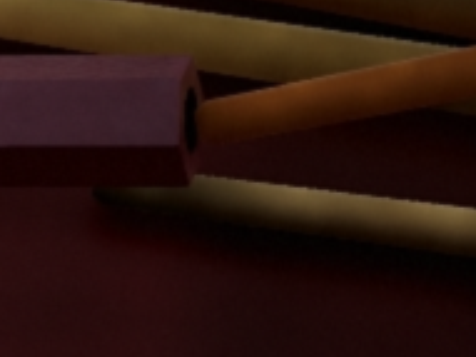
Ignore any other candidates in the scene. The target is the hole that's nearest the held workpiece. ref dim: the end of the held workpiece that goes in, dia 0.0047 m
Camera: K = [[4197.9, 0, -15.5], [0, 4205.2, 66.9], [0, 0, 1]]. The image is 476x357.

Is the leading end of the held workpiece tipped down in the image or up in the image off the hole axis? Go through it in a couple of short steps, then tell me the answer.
Leading end at (199, 125)
20 mm back along its center line: (405, 85)
If it were straight, that would be at (410, 124)
The difference has a component of 39.4 px up in the image
At about 10.77 px/mm, that's 39.4 / 10.77 = 3.7 mm
Its tail end leans asin(3.7 / 20) = 11° that way, so its leading end points down in the image
Final answer: down
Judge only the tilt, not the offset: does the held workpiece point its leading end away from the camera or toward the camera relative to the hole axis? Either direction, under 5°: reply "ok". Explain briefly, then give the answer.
If it were straight, the held workpiece would be seen about 78° from end-on
It's seen about 77° from end-on
Its tail end leans 78 - 77 = 1° toward the camera, so its leading end points away from the camera
Final answer: ok
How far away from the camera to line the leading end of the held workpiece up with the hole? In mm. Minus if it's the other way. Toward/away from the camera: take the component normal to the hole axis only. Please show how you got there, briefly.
Leading end at (199, 125), hole at (191, 120)
Gap along the axis ≈ 0.7 mm
Pushed straight in, it lands at (192, 125)
Its miss has a component of 0.9 px away from the camera
Scale that way ≈ 2.14 px/mm
Offset = 0.9 / 2.14 = 0.4 mm
Final answer: -0.4
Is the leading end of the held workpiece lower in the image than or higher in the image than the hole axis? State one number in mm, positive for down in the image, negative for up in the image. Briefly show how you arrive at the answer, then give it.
Leading end at (199, 125), hole at (191, 120)
Gap along the axis ≈ 0.7 mm
Pushed straight in, it lands at (192, 125)
Its miss has a component of 4.8 px down in the image
Scale that way ≈ 10.63 px/mm
Offset = 4.8 / 10.63 = 0.5 mm
Final answer: 0.5
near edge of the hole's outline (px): (184, 120)
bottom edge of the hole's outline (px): (191, 154)
